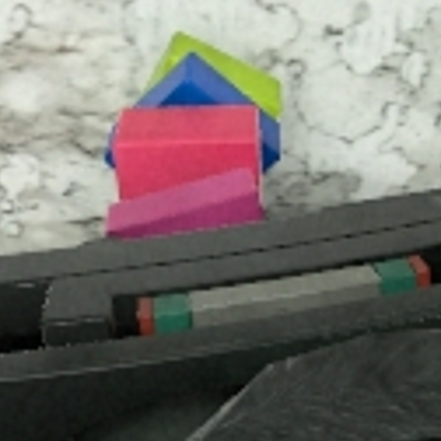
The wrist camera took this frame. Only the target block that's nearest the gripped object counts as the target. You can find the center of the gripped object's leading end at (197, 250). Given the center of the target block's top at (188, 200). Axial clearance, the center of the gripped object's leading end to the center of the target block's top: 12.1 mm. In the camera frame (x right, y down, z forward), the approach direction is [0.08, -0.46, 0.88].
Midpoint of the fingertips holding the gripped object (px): (198, 263)
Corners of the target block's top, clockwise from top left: (110, 142), (258, 139), (262, 253), (125, 254)
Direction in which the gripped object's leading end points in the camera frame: [-0.05, -0.23, 0.97]
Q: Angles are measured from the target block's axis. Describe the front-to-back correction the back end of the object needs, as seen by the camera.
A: Leaning away from the camera
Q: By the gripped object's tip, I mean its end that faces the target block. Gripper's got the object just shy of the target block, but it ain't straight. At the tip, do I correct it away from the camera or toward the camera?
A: Toward
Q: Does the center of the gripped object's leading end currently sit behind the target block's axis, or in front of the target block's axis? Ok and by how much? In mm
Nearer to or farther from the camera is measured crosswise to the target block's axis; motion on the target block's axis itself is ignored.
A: 3.8 mm behind
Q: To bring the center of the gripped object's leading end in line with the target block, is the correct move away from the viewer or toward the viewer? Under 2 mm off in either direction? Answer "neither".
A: Toward
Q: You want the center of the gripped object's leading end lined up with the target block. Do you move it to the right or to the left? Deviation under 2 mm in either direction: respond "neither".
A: Left
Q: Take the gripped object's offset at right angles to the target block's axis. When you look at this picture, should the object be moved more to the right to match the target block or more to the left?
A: left
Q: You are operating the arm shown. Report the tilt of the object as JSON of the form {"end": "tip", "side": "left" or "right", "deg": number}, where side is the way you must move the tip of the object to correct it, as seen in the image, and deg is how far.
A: {"end": "tip", "side": "right", "deg": 5.5}
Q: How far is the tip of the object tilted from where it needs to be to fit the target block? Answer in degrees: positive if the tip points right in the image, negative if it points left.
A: -5.5°
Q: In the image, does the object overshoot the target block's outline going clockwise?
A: No.
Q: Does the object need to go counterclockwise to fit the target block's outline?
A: No
